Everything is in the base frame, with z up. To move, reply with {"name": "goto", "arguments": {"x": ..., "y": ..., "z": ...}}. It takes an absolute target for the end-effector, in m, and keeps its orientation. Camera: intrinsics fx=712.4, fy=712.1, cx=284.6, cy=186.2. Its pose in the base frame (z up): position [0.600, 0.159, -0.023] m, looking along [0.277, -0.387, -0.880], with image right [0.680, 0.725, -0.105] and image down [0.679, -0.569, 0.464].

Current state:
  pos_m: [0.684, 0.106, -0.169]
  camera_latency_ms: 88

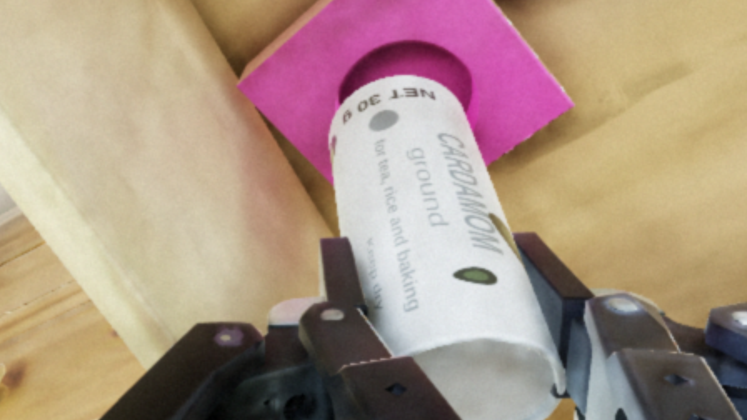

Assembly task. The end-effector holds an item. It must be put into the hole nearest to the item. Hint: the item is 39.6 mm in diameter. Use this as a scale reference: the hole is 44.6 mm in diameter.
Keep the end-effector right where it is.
{"name": "goto", "arguments": {"x": 0.684, "y": 0.106, "z": -0.169}}
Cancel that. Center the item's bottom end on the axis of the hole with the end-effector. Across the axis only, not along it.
{"name": "goto", "arguments": {"x": 0.687, "y": 0.108, "z": -0.169}}
